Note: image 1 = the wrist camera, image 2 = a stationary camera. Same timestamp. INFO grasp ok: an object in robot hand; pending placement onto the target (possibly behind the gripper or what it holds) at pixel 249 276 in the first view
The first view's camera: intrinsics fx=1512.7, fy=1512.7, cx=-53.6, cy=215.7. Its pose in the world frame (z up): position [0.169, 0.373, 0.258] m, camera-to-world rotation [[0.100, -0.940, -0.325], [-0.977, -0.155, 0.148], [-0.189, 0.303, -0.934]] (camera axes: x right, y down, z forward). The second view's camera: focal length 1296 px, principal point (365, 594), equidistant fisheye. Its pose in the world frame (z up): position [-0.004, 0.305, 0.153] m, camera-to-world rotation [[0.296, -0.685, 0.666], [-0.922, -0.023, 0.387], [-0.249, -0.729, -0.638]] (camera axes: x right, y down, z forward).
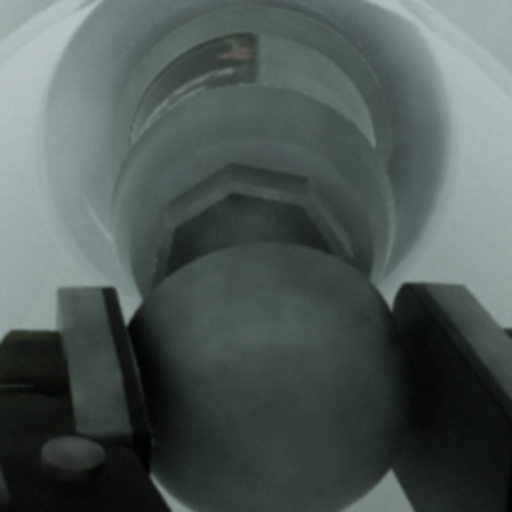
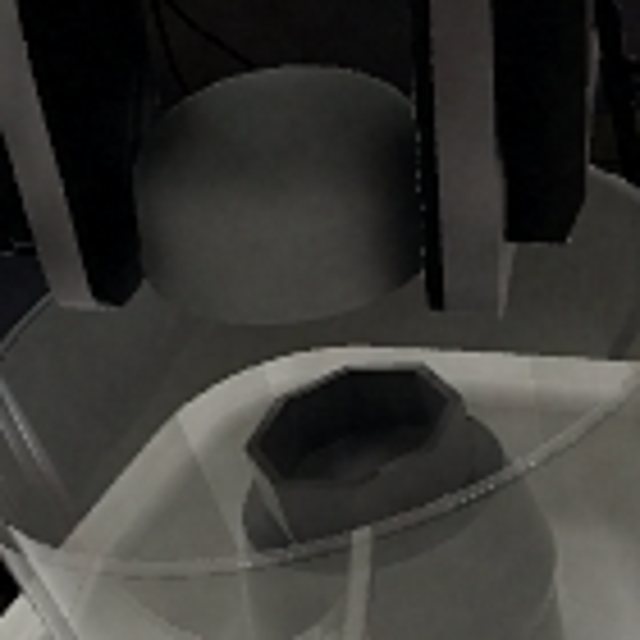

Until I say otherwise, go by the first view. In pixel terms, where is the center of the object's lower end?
(257, 370)

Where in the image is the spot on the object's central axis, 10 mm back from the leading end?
(274, 420)

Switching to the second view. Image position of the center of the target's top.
(351, 422)

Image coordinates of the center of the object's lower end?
(292, 227)

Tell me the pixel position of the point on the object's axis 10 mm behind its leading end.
(278, 142)

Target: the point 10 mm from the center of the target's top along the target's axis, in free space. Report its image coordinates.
(327, 347)

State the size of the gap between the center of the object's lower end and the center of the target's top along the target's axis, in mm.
25

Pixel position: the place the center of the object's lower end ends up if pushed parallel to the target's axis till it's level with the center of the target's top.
(357, 430)

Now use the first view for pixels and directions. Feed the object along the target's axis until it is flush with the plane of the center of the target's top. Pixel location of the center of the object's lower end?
(257, 289)

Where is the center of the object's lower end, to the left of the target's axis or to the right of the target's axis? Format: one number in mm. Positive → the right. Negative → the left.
+1

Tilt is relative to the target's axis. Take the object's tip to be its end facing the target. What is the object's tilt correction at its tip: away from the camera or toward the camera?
The tip needs 8° away from the camera.

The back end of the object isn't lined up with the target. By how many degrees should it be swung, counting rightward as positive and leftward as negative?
-10°

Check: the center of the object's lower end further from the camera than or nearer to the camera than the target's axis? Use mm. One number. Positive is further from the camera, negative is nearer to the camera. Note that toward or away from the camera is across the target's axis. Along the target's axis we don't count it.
+2
